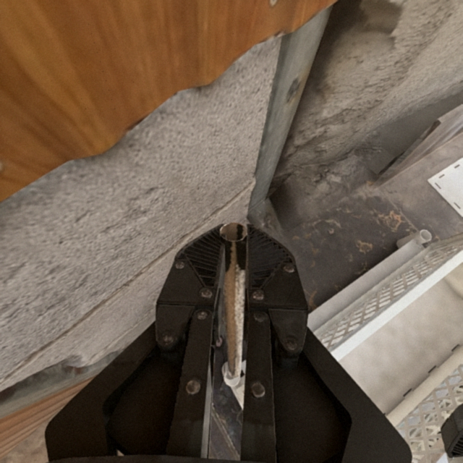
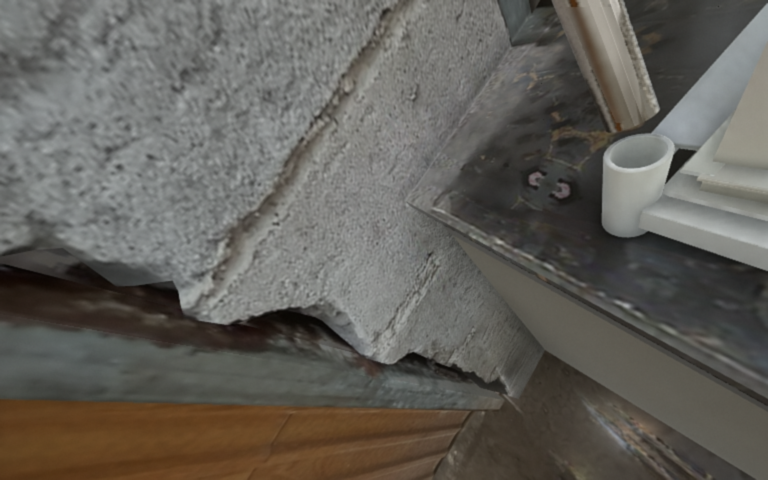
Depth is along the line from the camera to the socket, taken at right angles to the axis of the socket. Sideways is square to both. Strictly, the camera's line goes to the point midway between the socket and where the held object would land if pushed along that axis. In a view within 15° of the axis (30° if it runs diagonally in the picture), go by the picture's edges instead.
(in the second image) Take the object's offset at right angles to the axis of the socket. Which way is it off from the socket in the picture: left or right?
Left
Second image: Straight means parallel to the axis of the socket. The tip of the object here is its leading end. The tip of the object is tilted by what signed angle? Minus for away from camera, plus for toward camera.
+20°
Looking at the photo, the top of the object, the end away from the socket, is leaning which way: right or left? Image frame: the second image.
left
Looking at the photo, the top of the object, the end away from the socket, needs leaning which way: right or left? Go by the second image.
right
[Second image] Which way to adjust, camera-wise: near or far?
Near.
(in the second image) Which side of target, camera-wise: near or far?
Far.
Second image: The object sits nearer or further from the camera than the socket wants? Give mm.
Further, 8.3 mm.
